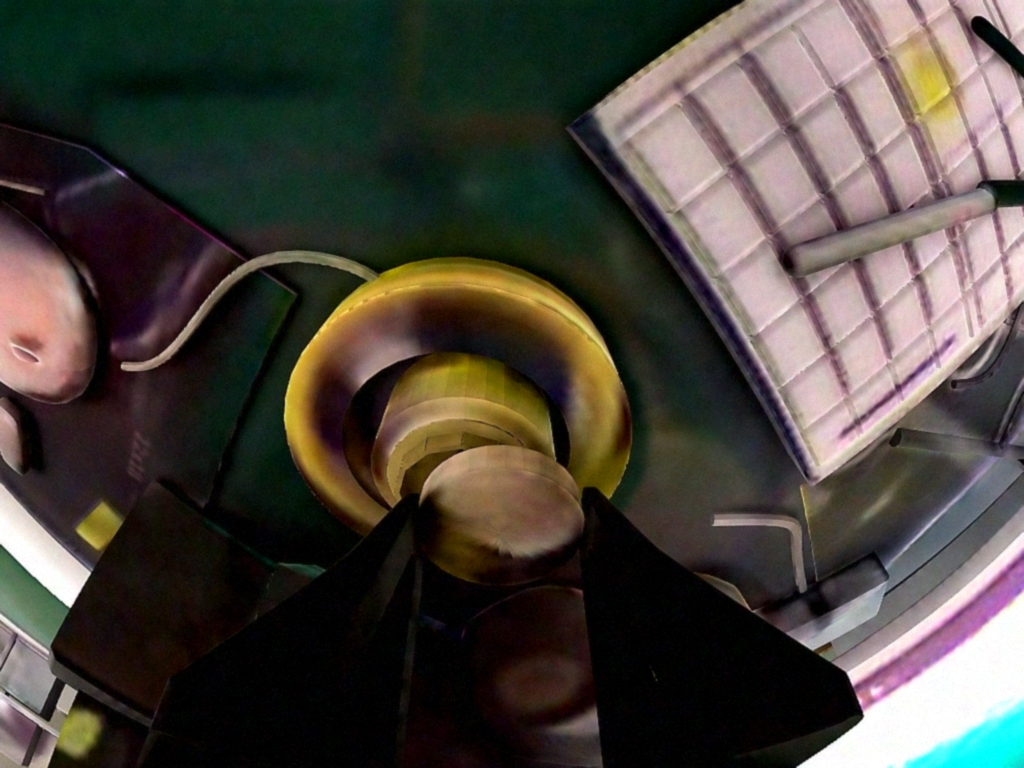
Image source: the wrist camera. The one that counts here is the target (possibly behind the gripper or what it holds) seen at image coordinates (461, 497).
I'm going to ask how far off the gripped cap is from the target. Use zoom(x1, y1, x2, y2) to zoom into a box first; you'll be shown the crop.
zoom(310, 270, 710, 670)
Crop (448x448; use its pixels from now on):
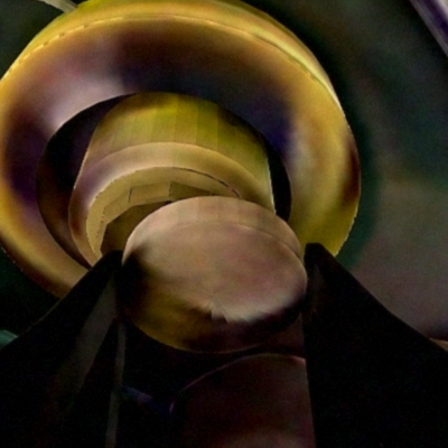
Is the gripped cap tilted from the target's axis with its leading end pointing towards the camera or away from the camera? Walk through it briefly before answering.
If it were straight, the gripped cap would be seen about 46° from end-on
It's seen about 43° from end-on
Its back end leans 46 - 43 = 3° towards the camera, so its leading end points away from the camera
Answer: away
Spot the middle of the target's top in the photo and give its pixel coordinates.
[169, 254]
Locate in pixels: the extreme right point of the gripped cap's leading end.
[302, 271]
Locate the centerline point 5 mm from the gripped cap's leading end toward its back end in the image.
[213, 284]
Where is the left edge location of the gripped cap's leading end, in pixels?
[123, 263]
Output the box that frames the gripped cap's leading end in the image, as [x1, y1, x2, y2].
[123, 195, 302, 326]
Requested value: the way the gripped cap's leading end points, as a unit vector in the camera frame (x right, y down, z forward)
[-0.02, -0.47, 0.88]
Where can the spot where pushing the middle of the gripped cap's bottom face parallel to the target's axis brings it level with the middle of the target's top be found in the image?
[213, 256]
